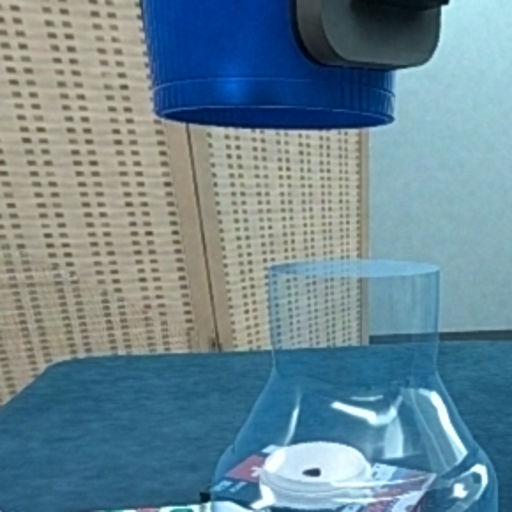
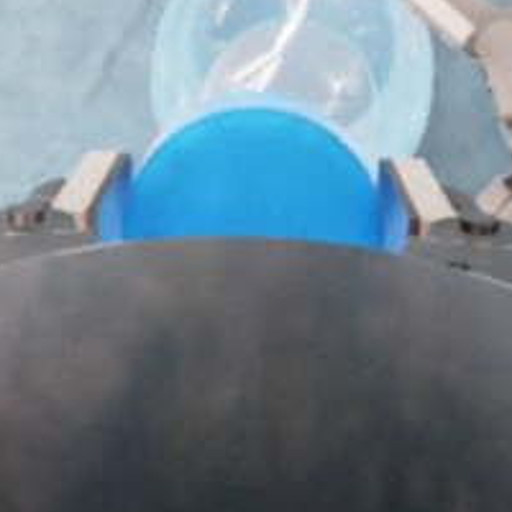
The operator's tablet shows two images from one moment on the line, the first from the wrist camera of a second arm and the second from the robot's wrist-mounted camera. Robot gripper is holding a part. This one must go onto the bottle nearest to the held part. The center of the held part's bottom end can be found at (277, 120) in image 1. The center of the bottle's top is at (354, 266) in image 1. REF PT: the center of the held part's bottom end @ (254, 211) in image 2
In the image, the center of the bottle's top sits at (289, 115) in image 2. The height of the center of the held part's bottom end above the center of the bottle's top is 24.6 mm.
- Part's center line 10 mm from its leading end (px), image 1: (274, 50)
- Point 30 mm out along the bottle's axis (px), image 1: (353, 87)
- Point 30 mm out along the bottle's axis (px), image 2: (288, 143)
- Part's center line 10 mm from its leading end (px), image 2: (253, 225)
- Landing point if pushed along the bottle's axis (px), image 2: (259, 180)
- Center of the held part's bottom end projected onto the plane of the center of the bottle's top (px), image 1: (285, 269)
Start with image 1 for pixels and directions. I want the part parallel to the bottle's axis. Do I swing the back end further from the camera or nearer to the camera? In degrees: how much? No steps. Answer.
0.9° further
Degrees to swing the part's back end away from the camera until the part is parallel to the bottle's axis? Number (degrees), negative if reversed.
0.9
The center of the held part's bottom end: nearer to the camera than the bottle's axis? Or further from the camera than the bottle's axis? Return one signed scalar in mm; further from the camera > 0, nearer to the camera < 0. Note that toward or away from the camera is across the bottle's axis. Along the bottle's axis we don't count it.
-3
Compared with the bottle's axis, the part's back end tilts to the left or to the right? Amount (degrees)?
1.1° right
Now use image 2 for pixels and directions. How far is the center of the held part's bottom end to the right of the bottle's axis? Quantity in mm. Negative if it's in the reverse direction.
-6
